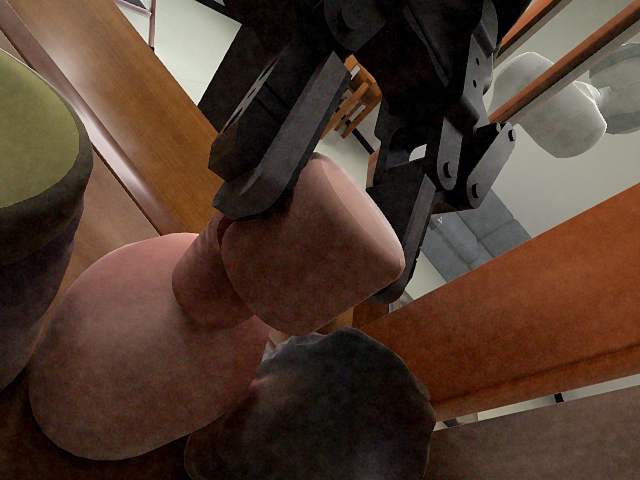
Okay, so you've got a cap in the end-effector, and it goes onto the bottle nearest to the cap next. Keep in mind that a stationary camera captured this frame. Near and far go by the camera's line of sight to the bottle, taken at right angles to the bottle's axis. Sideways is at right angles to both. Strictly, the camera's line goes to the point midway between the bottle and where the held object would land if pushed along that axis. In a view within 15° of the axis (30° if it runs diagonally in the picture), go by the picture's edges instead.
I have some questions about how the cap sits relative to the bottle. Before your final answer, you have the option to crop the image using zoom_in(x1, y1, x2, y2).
zoom_in(130, 140, 450, 460)
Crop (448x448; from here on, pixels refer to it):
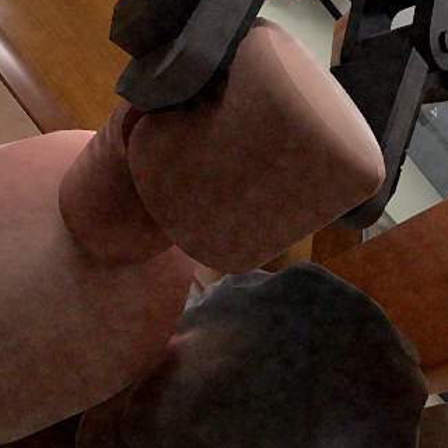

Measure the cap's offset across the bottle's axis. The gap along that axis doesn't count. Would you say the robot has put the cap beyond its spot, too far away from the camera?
No
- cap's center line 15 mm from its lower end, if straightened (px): (262, 142)

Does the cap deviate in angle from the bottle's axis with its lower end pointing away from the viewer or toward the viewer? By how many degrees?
10° toward

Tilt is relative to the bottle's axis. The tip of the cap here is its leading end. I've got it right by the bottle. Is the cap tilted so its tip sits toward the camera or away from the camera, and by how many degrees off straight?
Tip toward the camera, 10°
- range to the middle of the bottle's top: 8.5 cm
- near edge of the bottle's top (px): (135, 184)
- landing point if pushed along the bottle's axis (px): (191, 200)
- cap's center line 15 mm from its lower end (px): (268, 139)
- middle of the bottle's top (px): (181, 148)
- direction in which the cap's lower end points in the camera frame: [-0.73, 0.57, 0.37]
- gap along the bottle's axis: 5.6 mm
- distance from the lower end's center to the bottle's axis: 12.0 mm
